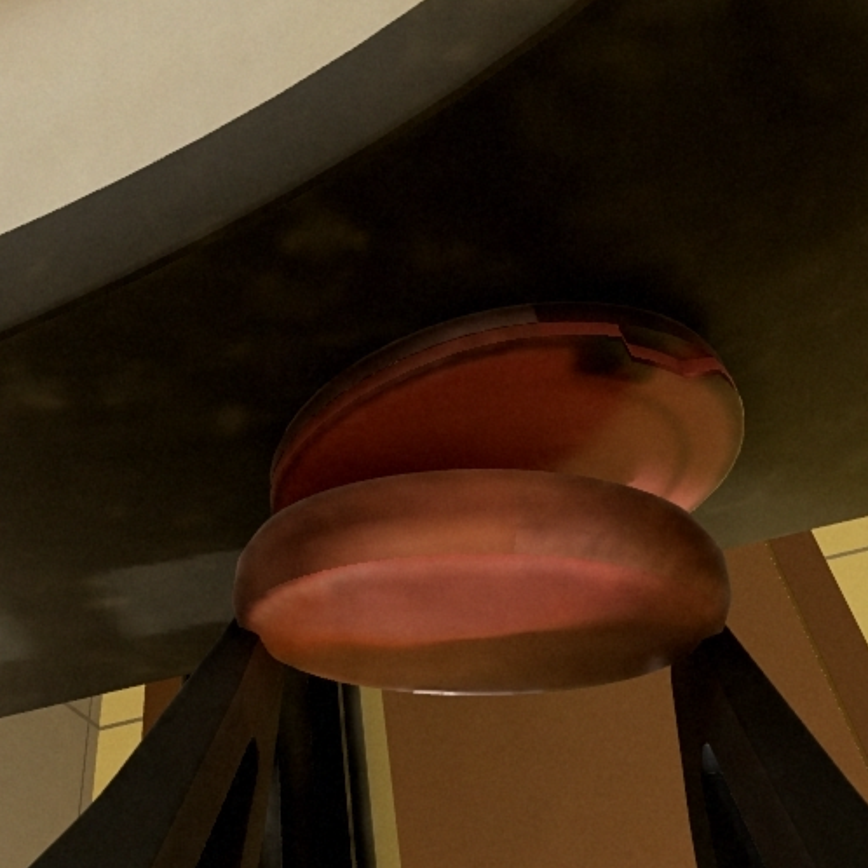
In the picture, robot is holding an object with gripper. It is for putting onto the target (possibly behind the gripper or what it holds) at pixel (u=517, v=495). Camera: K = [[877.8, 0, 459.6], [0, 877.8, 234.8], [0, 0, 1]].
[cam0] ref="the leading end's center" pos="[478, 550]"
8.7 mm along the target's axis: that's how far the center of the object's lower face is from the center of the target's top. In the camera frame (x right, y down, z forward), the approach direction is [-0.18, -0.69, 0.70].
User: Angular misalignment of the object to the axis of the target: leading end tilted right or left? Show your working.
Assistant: Leading end at [478, 550]
10 mm back along its center line: [479, 636]
If it were straight, that would be at [495, 631]
The difference has a component of 17.4 px left
At about 8.6 px/mm, that's 17.4 / 8.6 = 2.0 mm
Its back end leans asin(2.0 / 10) = 12° that way, so its leading end points right
=> right
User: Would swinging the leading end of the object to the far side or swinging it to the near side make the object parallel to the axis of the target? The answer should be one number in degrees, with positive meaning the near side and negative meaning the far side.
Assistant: -4
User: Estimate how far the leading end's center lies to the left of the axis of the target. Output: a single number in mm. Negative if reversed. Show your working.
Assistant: Leading end at [478, 550], target at [517, 495]
Gap along the axis ≈ 8.7 mm
Pushed straight on, it lands at [465, 487]
Its miss has a component of 49.1 px left
Scale that way ≈ 7.5 px/mm
Offset = 49.1 / 7.5 = 6.5 mm
=> +6.5
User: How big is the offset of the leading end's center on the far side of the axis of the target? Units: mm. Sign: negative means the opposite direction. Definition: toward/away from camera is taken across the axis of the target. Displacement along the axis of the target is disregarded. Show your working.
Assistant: Leading end at [478, 550], target at [517, 495]
Gap along the axis ≈ 8.7 mm
Pushed straight on, it lands at [465, 487]
Its miss has a component of 19.5 px to the near side
Scale that way ≈ 3.66 px/mm
Offset = 19.5 / 3.66 = 5.3 mm
=> -5.3
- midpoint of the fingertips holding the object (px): [478, 628]
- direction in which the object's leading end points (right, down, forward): [0.01, -0.77, 0.64]
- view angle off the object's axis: 70°
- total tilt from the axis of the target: 12°
